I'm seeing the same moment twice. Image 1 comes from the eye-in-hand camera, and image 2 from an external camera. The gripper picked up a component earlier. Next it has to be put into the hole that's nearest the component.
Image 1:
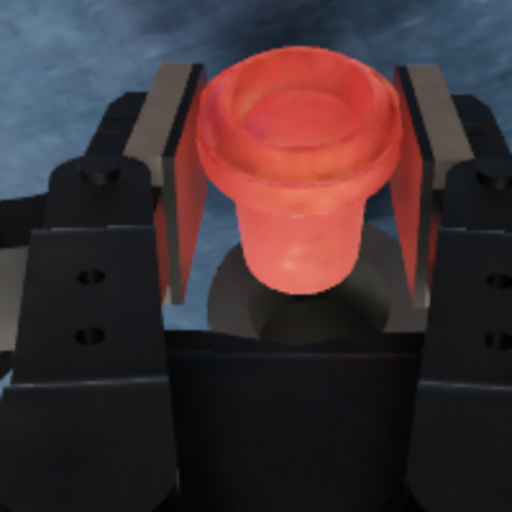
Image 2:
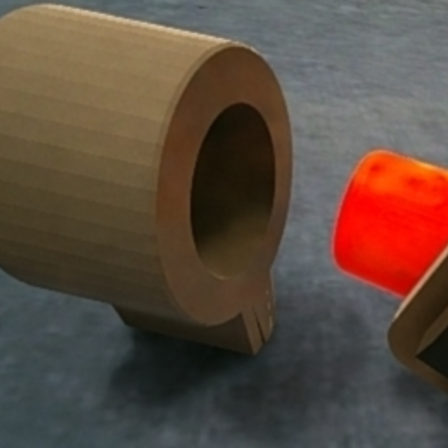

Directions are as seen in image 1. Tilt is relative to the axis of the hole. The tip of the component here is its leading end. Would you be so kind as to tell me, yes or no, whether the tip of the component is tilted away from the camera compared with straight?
No
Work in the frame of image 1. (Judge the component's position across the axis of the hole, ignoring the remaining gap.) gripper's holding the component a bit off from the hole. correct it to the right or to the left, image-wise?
to the right
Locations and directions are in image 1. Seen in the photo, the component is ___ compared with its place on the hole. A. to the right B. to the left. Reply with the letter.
B
